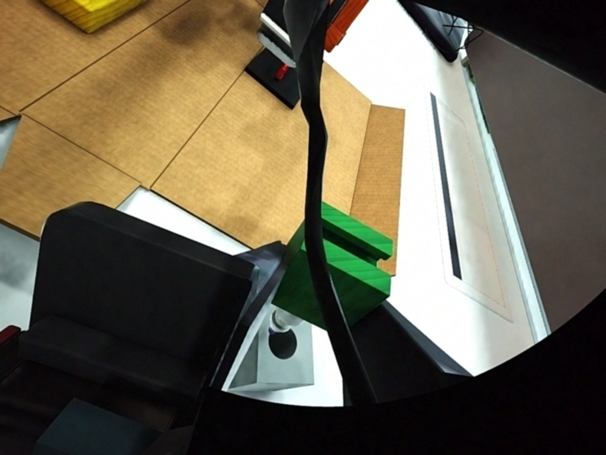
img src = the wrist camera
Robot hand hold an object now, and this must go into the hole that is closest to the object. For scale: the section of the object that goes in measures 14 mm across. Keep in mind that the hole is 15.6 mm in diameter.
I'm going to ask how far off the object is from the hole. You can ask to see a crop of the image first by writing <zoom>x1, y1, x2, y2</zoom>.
<zoom>210, 240, 350, 380</zoom>
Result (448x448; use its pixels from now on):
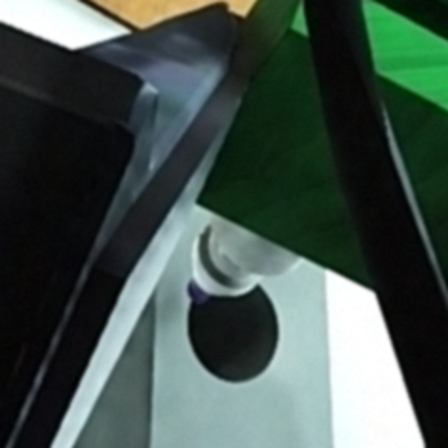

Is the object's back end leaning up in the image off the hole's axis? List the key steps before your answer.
Leading end at (195, 294)
50 mm back along its center line: (356, 120)
If it were straight, that would be at (417, 198)
The difference has a component of 94.6 px up in the image
At about 9.31 px/mm, that's 94.6 / 9.31 = 10.2 mm
Its back end leans asin(10.2 / 50) = 12° that way, so its leading end points down in the image
Final answer: Yes

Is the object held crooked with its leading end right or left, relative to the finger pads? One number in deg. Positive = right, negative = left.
-3

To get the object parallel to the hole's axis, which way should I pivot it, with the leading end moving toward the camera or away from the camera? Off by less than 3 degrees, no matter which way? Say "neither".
Toward

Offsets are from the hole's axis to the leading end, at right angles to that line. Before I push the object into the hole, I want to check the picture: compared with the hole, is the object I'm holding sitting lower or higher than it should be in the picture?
higher

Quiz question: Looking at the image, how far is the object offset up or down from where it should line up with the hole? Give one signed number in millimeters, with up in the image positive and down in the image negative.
+6.2 mm

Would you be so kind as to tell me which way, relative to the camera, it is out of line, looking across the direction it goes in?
Toward the camera

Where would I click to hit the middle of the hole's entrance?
(234, 326)

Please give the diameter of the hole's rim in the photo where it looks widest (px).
112 px

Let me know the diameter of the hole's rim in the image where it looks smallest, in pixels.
90 px

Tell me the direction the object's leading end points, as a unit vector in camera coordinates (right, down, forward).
[-0.42, 0.60, 0.68]

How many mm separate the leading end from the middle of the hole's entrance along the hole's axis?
3.1 mm

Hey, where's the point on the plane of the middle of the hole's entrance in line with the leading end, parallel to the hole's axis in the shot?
(184, 298)
